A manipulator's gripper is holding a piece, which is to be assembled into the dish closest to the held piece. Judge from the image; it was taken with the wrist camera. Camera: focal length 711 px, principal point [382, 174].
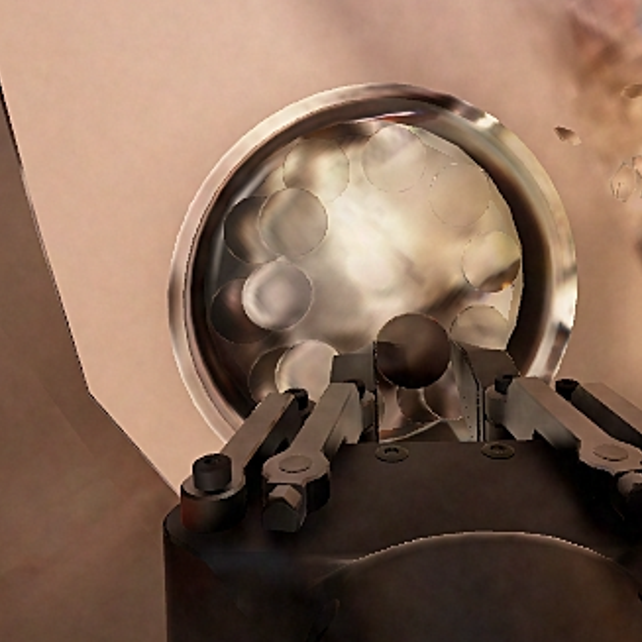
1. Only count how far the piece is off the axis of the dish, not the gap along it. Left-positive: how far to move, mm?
2.3 mm
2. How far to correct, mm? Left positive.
2.3 mm
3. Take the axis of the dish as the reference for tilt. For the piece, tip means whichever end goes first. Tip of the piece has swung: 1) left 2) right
2
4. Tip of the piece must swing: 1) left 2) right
1
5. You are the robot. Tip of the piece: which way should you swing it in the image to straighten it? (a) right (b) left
b
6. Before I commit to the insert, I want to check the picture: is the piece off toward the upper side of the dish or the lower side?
It's off toward the lower side in the picture.
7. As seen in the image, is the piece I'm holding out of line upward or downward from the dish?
downward
